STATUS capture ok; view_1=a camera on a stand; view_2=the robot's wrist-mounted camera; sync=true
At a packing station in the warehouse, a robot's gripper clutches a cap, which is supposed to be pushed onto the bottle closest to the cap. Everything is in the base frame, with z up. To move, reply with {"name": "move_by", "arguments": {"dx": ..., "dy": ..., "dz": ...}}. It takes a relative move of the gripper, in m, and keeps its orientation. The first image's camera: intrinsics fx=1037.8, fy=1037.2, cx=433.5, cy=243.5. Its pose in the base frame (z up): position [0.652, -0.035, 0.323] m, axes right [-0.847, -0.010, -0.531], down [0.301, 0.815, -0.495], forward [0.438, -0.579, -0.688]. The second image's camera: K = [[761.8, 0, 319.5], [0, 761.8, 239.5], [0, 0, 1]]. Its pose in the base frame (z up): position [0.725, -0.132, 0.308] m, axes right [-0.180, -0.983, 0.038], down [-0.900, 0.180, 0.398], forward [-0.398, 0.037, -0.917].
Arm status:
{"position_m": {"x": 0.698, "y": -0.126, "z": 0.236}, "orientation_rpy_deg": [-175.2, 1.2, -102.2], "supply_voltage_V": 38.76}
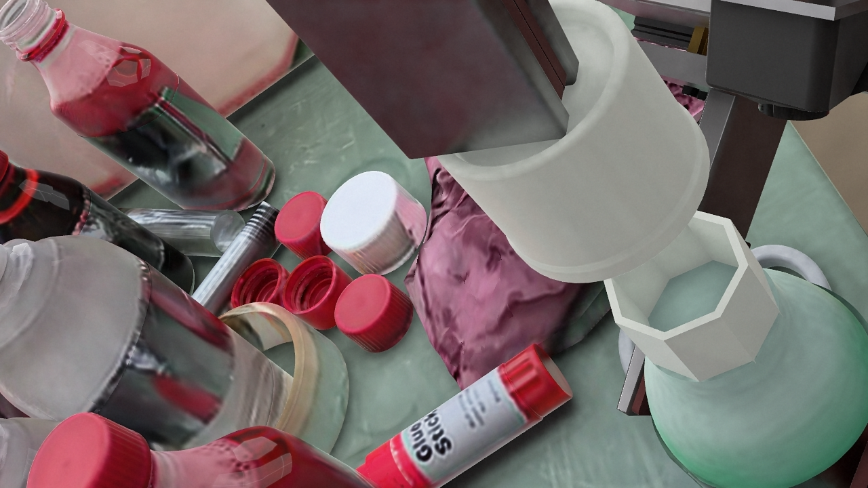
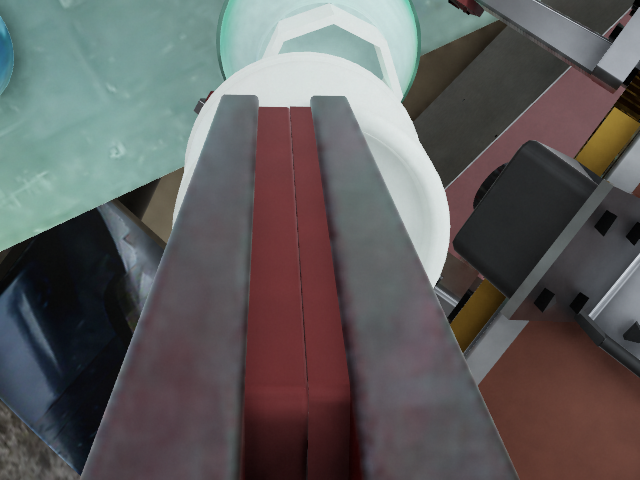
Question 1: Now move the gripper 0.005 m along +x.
{"name": "move_by", "arguments": {"dx": 0.005, "dy": 0.000, "dz": 0.000}}

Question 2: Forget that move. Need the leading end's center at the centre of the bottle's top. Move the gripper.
{"name": "move_by", "arguments": {"dx": 0.002, "dy": -0.005, "dz": -0.032}}
